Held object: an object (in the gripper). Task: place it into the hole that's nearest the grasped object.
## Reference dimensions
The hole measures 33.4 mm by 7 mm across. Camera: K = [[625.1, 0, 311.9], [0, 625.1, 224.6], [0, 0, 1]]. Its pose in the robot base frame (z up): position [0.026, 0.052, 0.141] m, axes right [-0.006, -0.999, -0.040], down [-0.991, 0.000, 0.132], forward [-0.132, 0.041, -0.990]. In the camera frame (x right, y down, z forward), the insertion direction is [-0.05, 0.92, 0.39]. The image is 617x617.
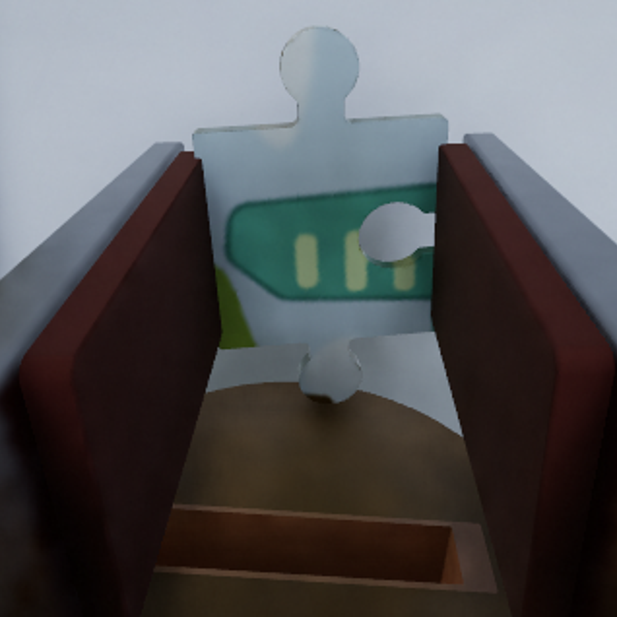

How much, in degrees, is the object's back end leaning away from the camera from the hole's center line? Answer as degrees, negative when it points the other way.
-2
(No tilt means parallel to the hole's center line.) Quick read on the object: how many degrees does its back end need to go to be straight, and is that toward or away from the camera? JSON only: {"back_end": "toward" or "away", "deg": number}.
{"back_end": "away", "deg": 2}
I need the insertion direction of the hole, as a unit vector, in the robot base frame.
[-0.96, 0.07, -0.26]
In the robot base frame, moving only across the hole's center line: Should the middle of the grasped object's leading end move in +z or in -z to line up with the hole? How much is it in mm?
22 mm +z
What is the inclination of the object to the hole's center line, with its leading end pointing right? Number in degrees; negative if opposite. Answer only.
5
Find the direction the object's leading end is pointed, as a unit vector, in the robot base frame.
[-0.96, -0.02, -0.29]
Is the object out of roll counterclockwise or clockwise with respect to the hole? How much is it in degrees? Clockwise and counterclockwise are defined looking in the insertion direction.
7° counterclockwise
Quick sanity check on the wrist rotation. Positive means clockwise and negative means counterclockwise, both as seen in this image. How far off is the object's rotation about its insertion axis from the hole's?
-7°
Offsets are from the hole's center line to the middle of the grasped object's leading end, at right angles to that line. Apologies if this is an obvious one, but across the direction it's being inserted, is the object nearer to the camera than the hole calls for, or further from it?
further
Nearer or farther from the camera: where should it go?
nearer
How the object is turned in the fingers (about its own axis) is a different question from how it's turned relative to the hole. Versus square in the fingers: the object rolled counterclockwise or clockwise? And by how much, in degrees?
7° counterclockwise
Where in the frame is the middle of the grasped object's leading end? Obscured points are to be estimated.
(330, 399)
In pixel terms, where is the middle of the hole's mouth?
(295, 544)
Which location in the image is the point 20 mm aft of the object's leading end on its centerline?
(326, 271)
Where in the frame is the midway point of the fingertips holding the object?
(324, 237)
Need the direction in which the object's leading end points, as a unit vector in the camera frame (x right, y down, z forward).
[0.04, 0.91, 0.42]
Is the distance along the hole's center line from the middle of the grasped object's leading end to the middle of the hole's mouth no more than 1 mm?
Yes
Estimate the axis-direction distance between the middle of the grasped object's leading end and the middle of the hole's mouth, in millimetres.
0
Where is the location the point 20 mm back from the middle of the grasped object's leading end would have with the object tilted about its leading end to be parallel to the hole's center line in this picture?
(340, 268)
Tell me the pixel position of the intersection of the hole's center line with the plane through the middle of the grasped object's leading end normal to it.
(295, 541)
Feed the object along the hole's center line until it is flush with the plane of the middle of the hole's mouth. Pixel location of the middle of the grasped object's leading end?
(330, 401)
